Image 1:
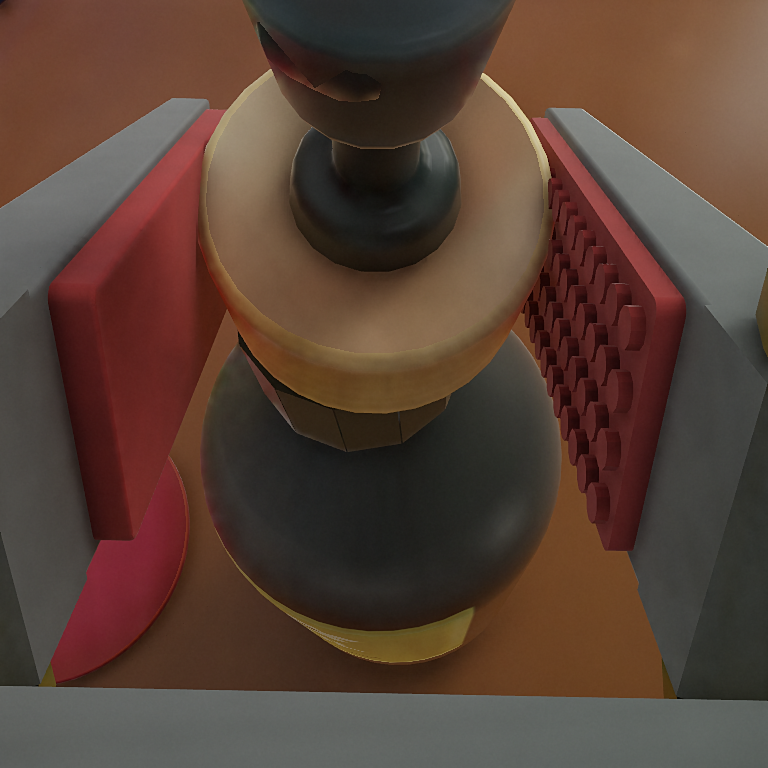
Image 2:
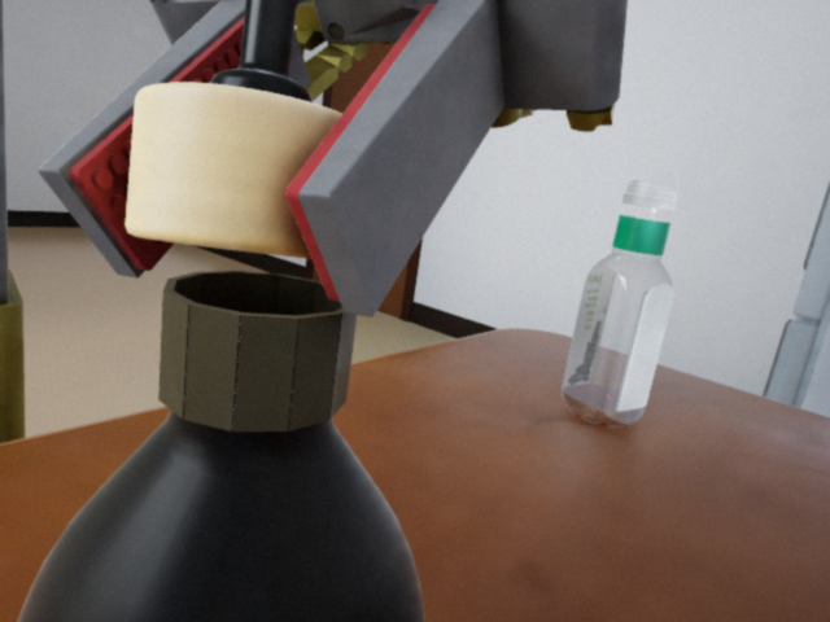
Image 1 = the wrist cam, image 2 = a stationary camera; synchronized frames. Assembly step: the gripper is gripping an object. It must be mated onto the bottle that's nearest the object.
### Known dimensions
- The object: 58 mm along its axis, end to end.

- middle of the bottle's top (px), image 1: (348, 299)
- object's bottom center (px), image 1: (374, 272)
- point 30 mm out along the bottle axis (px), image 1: (320, 161)
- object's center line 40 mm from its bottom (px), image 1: (376, 87)
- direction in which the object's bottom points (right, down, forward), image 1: [-0.02, 0.24, 0.97]
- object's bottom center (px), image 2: (247, 249)
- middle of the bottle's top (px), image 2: (264, 291)
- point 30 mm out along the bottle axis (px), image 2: (280, 106)
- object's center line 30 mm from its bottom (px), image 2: (265, 66)
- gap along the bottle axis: 6.5 mm
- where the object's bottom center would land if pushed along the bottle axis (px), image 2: (244, 287)
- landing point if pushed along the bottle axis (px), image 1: (377, 296)
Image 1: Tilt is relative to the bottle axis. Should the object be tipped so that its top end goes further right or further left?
left
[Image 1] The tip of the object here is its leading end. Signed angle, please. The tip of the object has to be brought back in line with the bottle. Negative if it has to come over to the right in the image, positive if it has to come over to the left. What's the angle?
-3°
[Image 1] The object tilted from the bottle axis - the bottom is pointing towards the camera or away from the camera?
away
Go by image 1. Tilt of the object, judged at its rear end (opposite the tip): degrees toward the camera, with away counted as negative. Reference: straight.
8°
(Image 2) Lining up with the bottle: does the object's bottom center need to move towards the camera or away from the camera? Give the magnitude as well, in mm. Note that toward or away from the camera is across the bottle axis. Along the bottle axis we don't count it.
towards, 2.0 mm
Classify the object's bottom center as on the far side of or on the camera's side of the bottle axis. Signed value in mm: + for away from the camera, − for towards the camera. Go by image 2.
2.0
